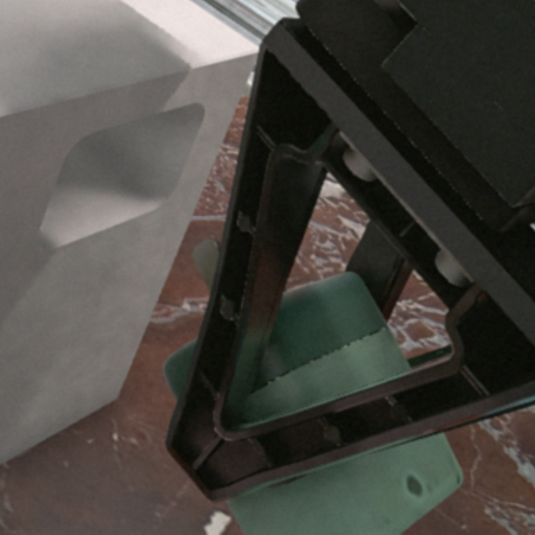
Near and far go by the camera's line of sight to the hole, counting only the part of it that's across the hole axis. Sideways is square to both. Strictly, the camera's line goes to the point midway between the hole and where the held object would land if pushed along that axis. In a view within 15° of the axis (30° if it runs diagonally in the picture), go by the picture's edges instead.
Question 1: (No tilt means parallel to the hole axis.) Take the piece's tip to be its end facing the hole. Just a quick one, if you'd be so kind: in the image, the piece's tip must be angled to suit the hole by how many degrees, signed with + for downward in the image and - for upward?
+24°

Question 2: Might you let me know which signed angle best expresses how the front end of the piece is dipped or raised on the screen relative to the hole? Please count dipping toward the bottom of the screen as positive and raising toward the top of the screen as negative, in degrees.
-24°

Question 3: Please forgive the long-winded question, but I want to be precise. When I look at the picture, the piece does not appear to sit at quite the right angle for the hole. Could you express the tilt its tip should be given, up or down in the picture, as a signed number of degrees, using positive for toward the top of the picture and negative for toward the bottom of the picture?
-24°

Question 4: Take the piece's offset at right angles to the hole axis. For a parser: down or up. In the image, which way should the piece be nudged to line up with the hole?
down

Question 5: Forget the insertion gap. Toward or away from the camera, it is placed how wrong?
Too much toward the camera
